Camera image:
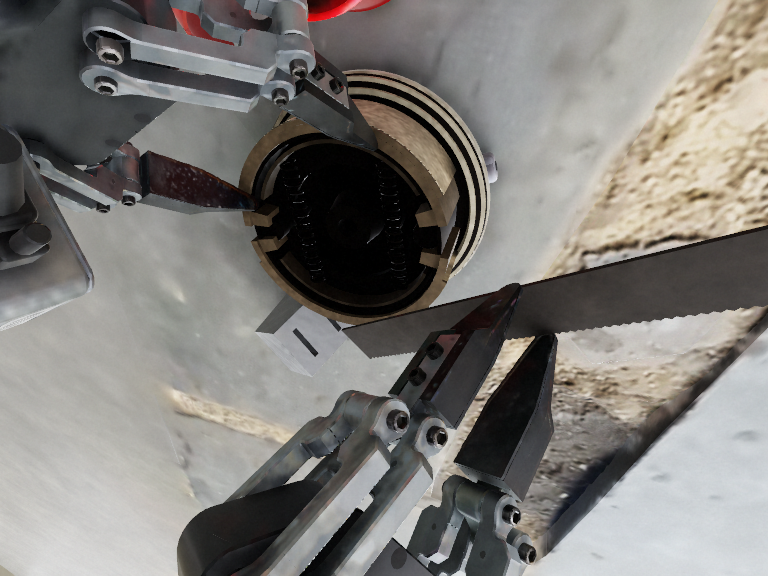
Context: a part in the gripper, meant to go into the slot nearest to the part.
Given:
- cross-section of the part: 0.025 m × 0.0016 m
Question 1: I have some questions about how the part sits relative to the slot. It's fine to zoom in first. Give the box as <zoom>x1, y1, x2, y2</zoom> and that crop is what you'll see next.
<zoom>180, 180, 490, 490</zoom>
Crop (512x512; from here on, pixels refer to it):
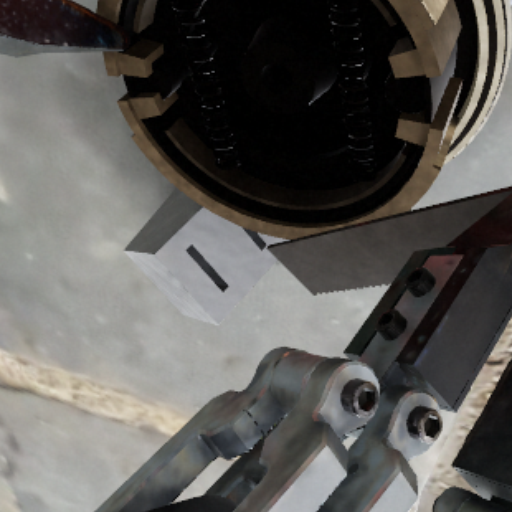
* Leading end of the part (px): (291, 270)
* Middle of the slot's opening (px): (207, 268)
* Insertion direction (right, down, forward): [-0.57, 0.05, 0.82]
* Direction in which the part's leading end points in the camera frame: [-0.63, 0.21, 0.75]
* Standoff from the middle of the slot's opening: 87 mm
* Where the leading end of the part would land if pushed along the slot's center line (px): (192, 258)

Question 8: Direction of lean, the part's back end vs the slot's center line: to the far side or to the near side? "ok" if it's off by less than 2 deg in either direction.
Far side

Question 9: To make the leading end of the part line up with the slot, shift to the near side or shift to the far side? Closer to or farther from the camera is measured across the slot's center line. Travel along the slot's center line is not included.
Far side

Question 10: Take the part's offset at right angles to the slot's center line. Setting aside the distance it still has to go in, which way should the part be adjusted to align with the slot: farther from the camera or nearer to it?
Farther

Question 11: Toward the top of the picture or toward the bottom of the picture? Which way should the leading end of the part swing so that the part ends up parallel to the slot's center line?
Up

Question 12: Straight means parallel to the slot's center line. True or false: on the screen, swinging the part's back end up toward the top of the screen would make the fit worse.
True
